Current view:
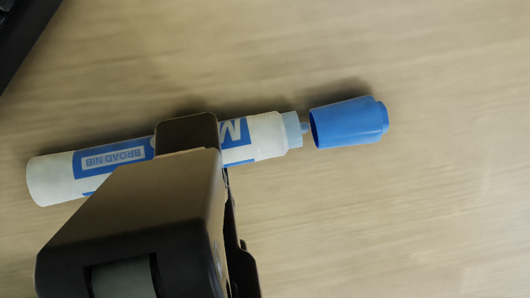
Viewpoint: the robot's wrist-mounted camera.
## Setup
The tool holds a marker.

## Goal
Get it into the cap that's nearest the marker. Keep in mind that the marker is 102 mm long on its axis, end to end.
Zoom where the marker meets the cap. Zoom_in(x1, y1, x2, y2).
zoom_in(210, 60, 330, 180)
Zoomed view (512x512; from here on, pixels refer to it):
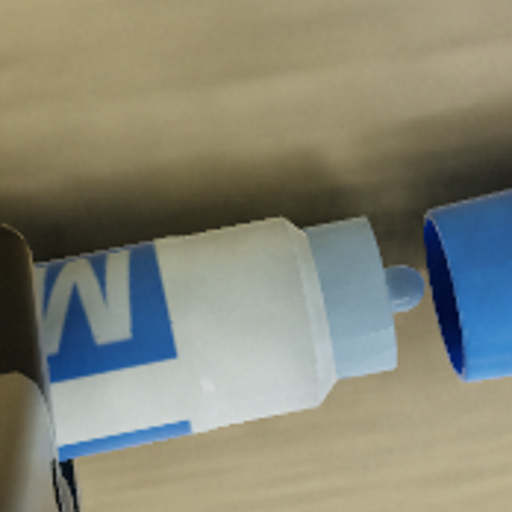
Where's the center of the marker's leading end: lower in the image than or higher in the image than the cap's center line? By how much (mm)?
1.5 mm higher
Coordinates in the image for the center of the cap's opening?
(444, 296)
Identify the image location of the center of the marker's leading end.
(424, 283)
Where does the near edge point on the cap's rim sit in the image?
(456, 294)
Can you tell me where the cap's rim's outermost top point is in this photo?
(428, 217)
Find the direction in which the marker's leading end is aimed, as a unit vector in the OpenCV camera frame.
[0.98, -0.20, 0.04]
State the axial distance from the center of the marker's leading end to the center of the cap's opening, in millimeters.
1.5
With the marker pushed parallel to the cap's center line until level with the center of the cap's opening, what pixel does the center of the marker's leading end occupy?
(441, 279)
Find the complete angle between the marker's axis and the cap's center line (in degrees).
0
